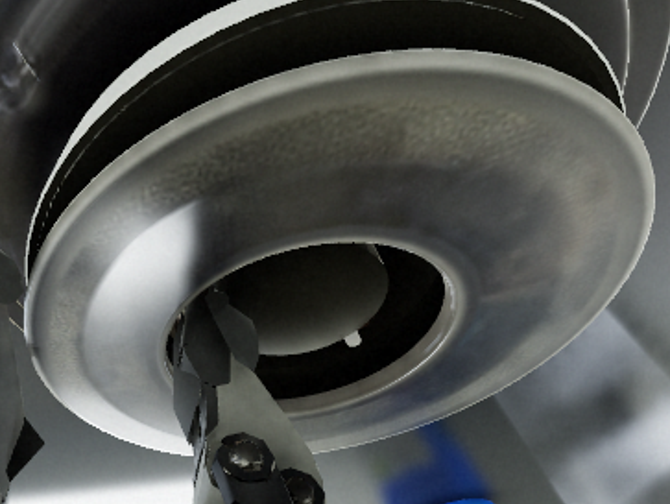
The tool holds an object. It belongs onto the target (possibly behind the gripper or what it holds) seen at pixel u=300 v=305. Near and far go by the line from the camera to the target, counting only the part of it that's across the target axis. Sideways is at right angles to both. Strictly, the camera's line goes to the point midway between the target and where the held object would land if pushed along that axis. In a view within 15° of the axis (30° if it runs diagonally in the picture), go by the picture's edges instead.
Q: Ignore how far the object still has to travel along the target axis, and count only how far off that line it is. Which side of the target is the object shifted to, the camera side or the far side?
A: The far side, 6.2 mm.

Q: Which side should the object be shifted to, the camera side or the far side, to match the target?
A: The camera side, 6.2 mm.

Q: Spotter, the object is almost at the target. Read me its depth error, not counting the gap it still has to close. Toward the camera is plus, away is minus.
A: -6.2 mm

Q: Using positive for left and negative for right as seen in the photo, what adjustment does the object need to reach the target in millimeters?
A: -3.0 mm

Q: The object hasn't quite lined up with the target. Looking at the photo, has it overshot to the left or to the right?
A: It has overshot to the left.
